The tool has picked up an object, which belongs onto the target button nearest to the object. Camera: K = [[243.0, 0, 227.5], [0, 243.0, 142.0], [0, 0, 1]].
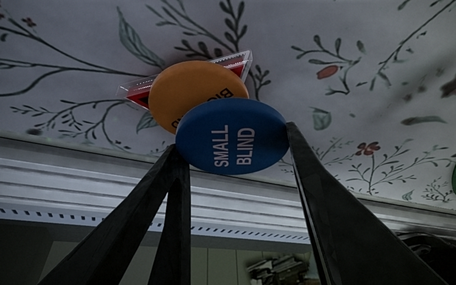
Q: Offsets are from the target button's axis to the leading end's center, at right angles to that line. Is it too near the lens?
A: Yes
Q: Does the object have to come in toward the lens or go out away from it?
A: out
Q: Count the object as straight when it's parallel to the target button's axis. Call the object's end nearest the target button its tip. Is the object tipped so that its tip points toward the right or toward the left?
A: Its tip points toward the right.
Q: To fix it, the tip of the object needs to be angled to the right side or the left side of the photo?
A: It needs to be angled to the left side.
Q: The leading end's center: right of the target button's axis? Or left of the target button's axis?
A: right
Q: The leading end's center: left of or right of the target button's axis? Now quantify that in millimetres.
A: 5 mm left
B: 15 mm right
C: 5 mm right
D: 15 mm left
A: B
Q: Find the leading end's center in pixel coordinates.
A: [232, 137]
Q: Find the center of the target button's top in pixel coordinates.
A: [199, 110]
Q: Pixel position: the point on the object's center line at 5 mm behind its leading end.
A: [232, 146]
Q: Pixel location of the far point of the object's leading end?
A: [230, 166]
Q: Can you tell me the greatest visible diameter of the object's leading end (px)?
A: 112
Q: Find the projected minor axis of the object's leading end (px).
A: 69
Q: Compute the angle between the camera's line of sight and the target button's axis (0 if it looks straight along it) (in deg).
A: 45
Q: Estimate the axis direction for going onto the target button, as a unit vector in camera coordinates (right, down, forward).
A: [-0.04, -0.80, 0.60]
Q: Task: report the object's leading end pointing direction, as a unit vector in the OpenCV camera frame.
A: [0.00, -0.81, 0.59]
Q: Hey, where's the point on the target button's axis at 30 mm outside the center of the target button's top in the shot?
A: [197, 162]
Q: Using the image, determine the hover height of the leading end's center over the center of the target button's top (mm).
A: 18
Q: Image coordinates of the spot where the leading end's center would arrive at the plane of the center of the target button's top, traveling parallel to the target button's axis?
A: [230, 108]
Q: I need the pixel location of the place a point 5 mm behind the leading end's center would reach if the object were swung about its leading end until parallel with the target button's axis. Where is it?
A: [233, 146]
